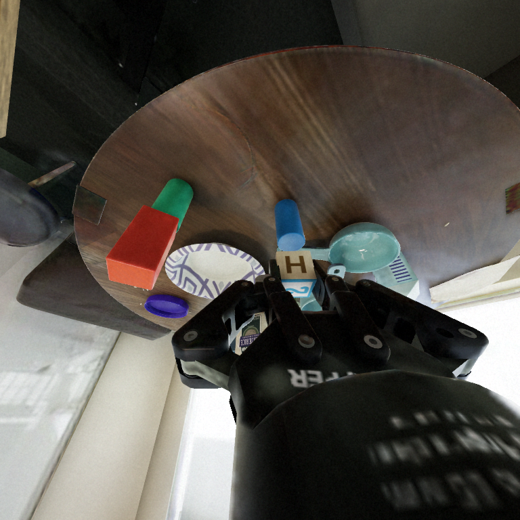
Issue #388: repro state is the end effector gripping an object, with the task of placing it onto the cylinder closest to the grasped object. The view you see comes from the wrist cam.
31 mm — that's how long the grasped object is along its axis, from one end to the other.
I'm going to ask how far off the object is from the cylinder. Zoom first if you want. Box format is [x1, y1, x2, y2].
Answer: [240, 210, 350, 320]
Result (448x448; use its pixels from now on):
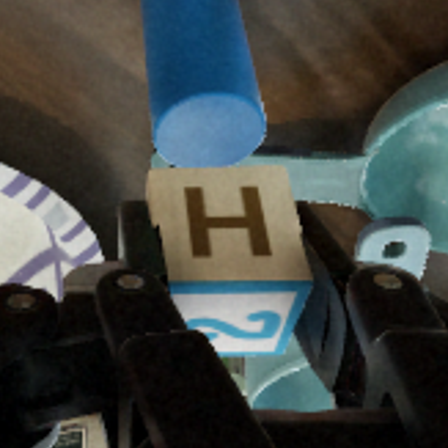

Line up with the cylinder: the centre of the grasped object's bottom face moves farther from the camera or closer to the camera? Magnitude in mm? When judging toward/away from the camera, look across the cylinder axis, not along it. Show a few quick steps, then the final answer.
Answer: Leading end at (208, 206), cylinder at (209, 135)
Gap along the axis ≈ 25.6 mm
Pushed straight on, it lands at (197, 128)
Its miss has a component of 9.1 px closer to the camera
Scale that way ≈ 2.73 px/mm
Offset = 9.1 / 2.73 = 3.3 mm
Answer: Farther, 3.3 mm

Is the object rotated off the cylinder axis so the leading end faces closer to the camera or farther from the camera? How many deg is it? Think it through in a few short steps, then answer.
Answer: If it were straight, the object would be seen about 52° from end-on
It's seen about 52° from end-on
Its tail end leans 52 - 52 = 0°
Answer: 0°

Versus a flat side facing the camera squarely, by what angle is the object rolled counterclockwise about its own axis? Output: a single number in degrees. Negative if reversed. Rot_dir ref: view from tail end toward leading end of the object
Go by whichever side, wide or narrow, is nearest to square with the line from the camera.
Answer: -11

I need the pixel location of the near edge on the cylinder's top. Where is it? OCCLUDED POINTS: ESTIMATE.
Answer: (203, 93)

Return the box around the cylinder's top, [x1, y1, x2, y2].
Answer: [152, 93, 266, 173]

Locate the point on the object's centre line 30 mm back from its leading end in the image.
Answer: (225, 320)

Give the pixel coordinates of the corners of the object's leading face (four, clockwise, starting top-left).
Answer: (146, 165), (286, 162), (263, 242), (141, 244)

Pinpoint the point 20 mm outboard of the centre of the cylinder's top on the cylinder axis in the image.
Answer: (218, 195)

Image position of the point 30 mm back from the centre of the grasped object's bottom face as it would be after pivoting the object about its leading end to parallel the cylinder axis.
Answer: (225, 319)
